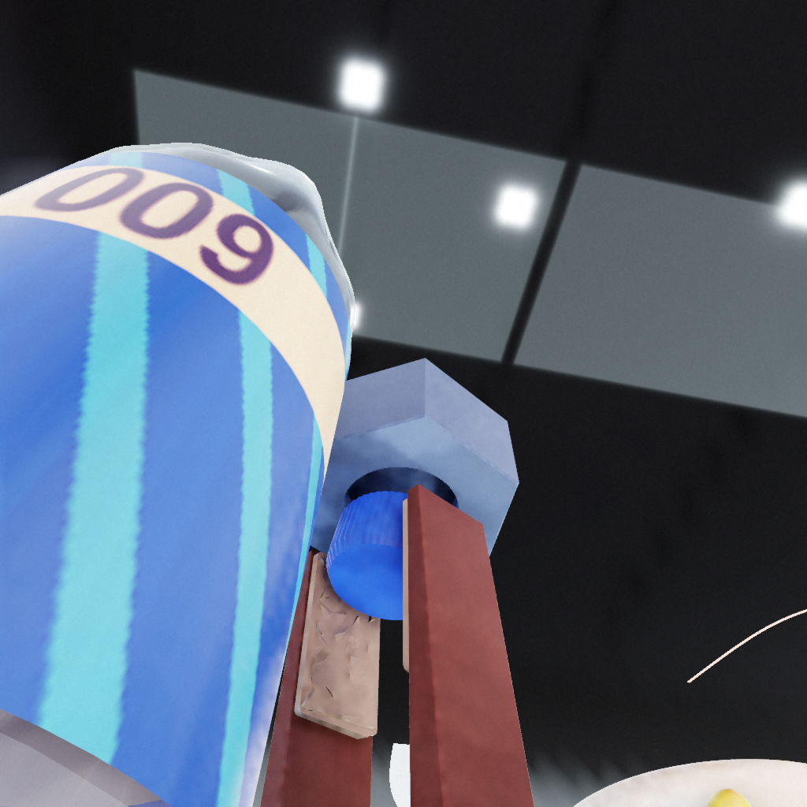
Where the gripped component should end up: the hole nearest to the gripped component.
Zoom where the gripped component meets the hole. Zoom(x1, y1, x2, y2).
zoom(290, 400, 500, 610)
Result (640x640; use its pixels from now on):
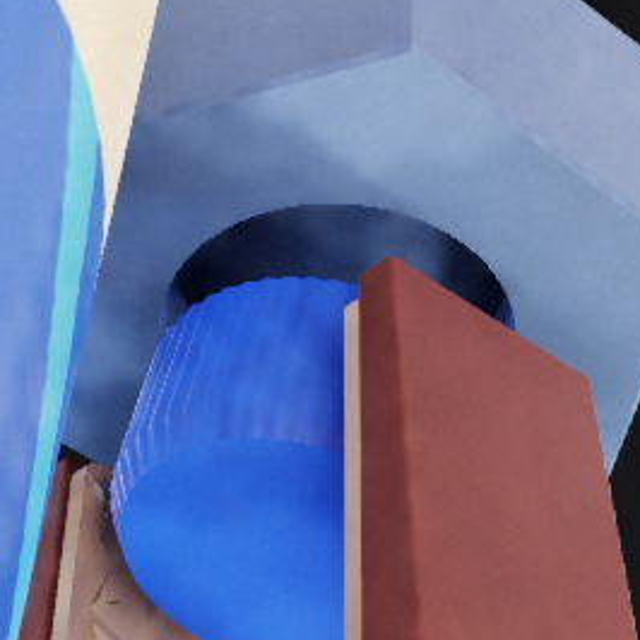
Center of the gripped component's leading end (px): x=322, y=410
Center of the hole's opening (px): x=337, y=339
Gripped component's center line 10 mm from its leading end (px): x=301, y=500
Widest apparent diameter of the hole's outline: 356 px
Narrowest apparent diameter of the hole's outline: 255 px
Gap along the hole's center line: 5 mm
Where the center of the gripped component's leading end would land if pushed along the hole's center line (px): x=325, y=363
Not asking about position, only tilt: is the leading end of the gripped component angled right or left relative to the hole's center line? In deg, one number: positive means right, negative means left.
7
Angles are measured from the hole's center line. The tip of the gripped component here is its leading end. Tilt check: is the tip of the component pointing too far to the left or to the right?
right
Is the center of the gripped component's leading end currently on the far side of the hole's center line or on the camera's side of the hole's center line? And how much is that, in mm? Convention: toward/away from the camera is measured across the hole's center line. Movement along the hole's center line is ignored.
3 mm to the far side
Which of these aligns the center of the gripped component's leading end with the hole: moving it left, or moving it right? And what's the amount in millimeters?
1 mm right
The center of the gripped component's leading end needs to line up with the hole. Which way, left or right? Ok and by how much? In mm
1 mm right
